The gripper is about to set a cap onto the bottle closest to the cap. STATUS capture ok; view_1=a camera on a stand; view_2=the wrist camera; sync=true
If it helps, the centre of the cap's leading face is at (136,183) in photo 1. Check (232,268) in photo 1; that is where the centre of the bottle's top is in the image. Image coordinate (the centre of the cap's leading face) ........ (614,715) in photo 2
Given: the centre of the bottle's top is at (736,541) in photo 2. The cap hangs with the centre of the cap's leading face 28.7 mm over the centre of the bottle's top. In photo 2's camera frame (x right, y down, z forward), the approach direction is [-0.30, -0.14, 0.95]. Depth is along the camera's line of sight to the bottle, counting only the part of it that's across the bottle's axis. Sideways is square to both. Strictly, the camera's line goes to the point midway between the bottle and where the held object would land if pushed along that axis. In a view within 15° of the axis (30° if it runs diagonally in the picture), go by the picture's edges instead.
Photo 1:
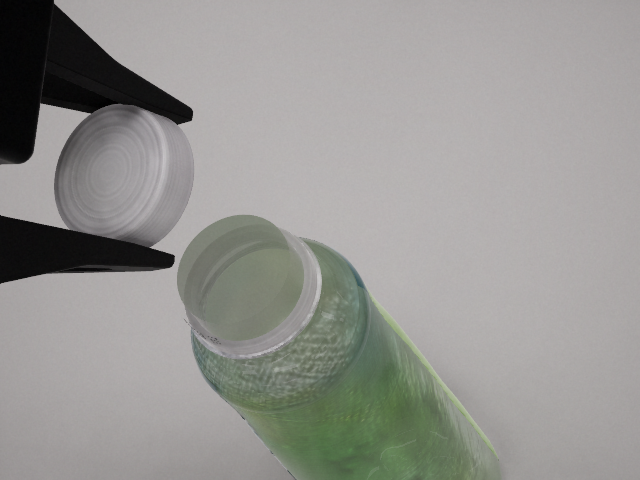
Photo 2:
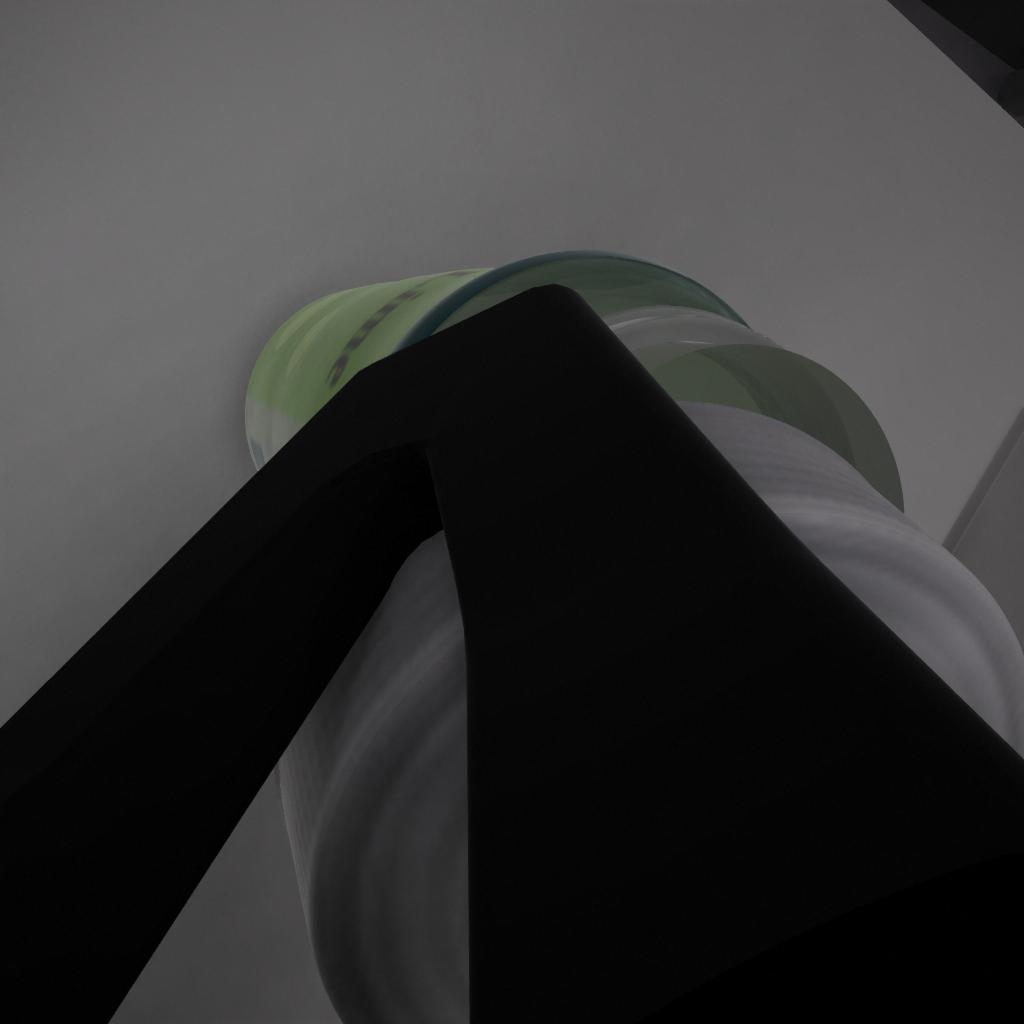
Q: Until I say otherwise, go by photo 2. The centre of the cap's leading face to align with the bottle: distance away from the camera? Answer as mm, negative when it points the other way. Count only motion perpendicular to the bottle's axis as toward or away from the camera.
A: 18.3

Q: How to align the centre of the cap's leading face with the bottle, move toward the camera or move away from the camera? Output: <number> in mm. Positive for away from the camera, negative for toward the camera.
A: 18.3

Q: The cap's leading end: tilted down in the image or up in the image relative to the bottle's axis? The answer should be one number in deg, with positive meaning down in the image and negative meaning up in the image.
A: -15.9

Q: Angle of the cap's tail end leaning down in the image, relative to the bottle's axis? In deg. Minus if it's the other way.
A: 15.9

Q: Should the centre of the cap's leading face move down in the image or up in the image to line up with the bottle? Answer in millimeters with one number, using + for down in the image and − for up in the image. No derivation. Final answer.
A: -15.0

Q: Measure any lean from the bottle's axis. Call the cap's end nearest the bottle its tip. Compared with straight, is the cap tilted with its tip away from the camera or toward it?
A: It's tilted with its tip toward the camera.

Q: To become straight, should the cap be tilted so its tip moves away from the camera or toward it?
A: It should be tilted so its tip moves away from the camera.

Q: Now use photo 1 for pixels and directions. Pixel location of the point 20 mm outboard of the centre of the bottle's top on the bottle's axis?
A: (206,237)

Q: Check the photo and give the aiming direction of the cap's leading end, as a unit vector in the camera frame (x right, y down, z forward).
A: [0.56, 0.23, 0.80]

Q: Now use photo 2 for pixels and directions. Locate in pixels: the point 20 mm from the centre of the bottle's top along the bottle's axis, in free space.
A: (868,586)

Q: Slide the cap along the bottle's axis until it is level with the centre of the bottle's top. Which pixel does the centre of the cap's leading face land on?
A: (483,610)

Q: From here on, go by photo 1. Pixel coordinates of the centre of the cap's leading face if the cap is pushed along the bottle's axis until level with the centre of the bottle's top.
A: (176,229)
